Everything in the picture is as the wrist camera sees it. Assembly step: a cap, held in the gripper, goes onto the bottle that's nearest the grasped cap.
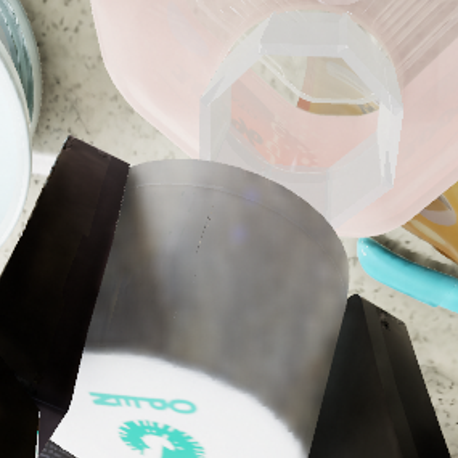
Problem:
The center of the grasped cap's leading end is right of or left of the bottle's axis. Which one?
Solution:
left
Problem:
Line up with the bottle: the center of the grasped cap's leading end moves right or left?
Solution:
right
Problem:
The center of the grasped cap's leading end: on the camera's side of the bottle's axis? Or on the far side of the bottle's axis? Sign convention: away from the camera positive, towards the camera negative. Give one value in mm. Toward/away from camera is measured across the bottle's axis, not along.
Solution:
+11.2
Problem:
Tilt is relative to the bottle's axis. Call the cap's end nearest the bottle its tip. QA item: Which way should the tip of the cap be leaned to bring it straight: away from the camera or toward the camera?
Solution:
The tip should be leaned 20° away from the camera.
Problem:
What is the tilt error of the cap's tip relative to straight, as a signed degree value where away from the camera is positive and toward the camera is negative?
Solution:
-20°
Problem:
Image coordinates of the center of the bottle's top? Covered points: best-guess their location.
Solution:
[295, 143]
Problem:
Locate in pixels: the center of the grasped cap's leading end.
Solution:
[209, 259]
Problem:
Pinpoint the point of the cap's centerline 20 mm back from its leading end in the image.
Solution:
[166, 407]
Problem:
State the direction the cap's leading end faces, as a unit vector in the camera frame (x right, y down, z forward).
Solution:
[0.25, -0.73, 0.64]
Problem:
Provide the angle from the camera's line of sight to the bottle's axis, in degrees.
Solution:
21°
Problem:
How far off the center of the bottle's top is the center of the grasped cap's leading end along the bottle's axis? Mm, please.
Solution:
15.2 mm
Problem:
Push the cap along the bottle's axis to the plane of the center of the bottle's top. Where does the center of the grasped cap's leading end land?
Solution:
[227, 205]
